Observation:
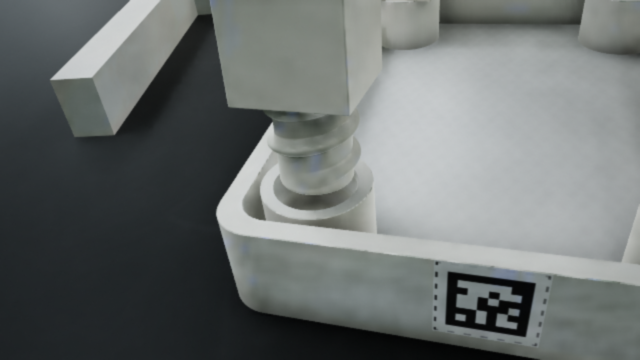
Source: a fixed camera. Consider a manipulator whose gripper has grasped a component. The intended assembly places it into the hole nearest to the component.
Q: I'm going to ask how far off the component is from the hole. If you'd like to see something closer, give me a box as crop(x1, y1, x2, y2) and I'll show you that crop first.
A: crop(130, 0, 470, 340)
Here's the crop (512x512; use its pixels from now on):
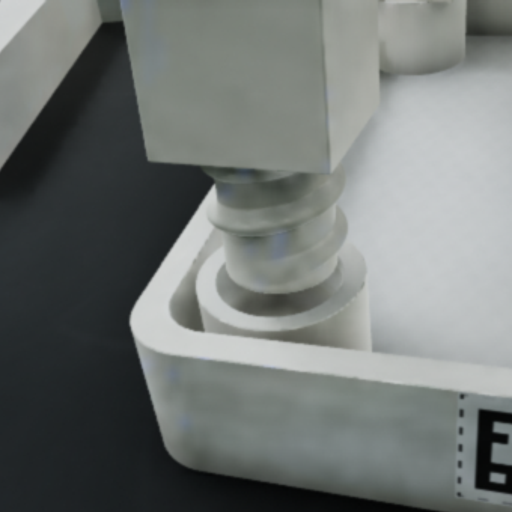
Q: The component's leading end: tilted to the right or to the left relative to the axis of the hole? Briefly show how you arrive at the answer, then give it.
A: Leading end at (282, 266)
30 mm back along its center line: (267, 107)
If it were straight, that would be at (261, 115)
The difference has a component of 6.9 px to the right
At about 6.23 px/mm, that's 6.9 / 6.23 = 1.1 mm
Its upper end leans asin(1.1 / 30) = 2° that way, so its leading end points to the left
=> left
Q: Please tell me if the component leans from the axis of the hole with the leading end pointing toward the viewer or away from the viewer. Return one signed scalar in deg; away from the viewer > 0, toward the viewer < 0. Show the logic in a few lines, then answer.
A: Leading end at (282, 266)
30 mm back along its center line: (267, 107)
If it were straight, that would be at (261, 115)
The difference has a component of 8.7 px away from the viewer
At about 2.76 px/mm, that's 8.7 / 2.76 = 3.2 mm
Its upper end leans asin(3.2 / 30) = 6° that way, so its leading end points toward the viewer
=> -6
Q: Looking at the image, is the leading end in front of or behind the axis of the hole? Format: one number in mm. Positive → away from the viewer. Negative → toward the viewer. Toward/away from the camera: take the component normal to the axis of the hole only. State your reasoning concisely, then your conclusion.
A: Leading end at (282, 266), hole at (279, 274)
Gap along the axis ≈ 6.1 mm
Pushed straight in, it lands at (285, 292)
Its miss has a component of 18.8 px toward the viewer
Scale that way ≈ 3.25 px/mm
Offset = 18.8 / 3.25 = 5.8 mm
=> -5.8
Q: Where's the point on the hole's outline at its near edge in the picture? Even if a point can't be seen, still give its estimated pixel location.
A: (284, 315)
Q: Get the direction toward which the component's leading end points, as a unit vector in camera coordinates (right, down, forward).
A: [0.08, 0.86, 0.51]
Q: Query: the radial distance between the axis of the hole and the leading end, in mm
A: 5.8 mm
